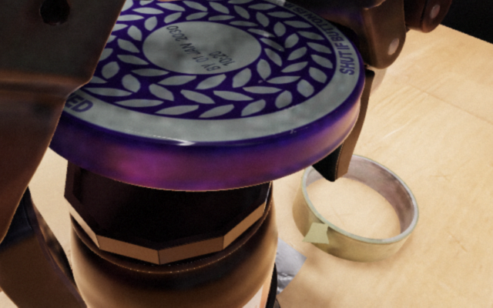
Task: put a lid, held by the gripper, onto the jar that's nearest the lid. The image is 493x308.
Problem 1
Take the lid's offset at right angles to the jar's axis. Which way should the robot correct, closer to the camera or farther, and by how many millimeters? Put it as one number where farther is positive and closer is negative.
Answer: +11.8 mm
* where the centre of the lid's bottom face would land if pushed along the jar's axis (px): (202, 186)
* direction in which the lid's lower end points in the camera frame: [-0.11, 0.78, 0.62]
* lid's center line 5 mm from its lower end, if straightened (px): (203, 50)
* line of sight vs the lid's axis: 59°
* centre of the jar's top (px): (174, 158)
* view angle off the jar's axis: 45°
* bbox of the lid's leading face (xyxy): [22, 10, 359, 193]
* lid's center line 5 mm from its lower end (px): (203, 50)
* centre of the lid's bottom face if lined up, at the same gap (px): (167, 45)
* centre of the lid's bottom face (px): (203, 71)
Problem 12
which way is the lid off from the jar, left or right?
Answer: right
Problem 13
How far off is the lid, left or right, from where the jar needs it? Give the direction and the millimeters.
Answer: 7.7 mm right
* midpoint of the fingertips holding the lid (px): (219, 240)
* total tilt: 0°
